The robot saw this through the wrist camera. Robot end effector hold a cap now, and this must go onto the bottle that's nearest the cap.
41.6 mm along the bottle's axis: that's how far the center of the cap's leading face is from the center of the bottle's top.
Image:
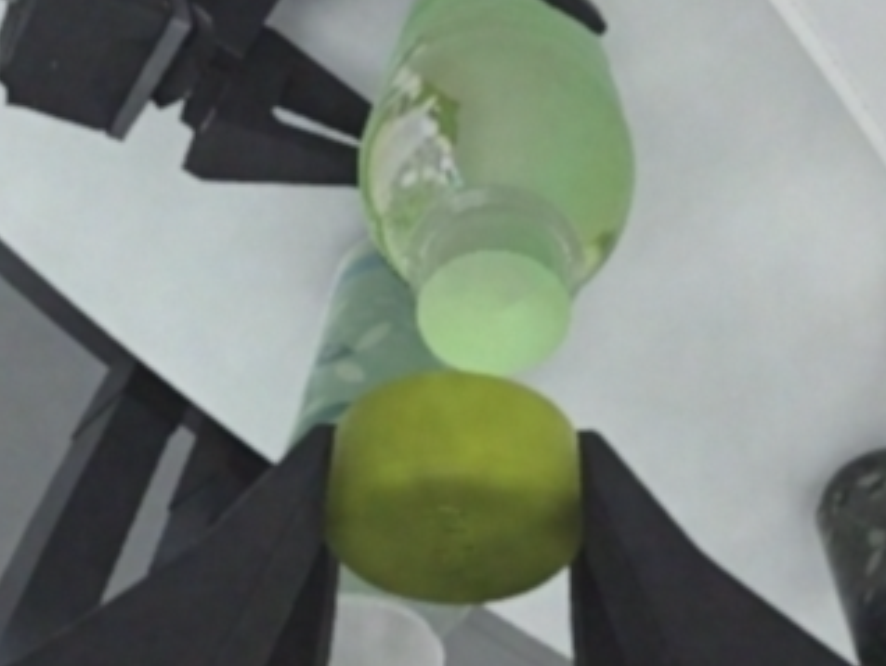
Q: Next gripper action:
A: Swing the cap's rear end 6.9 degrees closer to the camera, pivoting on its leading end. Move the cap 0.005 m right and 0.008 m farther from the camera. Then slide it straight on.

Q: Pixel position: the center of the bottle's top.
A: (494, 316)

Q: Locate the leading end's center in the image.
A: (456, 455)

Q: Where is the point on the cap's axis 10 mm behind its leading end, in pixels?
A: (453, 521)

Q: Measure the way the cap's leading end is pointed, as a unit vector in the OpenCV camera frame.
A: [0.03, -0.53, 0.85]

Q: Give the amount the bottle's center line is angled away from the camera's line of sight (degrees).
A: 35.0 degrees

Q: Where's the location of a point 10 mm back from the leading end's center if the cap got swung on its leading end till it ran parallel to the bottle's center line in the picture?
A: (452, 514)

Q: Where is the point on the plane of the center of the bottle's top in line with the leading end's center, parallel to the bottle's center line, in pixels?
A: (467, 276)
